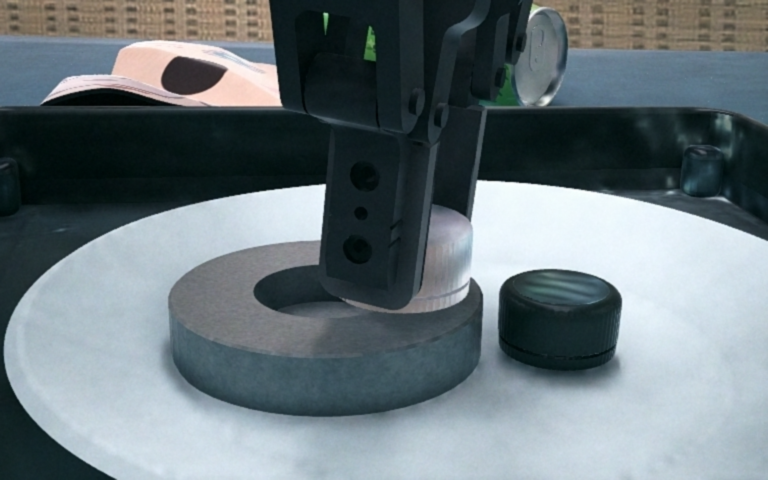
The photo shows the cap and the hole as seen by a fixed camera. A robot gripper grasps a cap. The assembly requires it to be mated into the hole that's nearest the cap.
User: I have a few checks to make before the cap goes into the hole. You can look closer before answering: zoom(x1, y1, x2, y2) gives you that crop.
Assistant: zoom(160, 20, 620, 480)
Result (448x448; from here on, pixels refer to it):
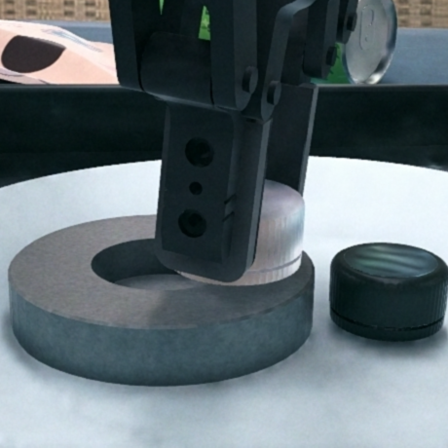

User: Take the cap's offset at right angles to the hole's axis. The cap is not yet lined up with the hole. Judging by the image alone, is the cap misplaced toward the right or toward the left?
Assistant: Toward the right

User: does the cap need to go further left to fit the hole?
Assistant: yes

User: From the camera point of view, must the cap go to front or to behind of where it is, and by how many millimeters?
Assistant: To behind, 5.9 mm

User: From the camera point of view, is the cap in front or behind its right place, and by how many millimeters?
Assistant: In front, 5.9 mm
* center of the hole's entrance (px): (162, 262)
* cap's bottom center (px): (234, 261)
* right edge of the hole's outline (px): (233, 263)
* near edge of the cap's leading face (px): (236, 286)
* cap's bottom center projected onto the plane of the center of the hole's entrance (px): (234, 272)
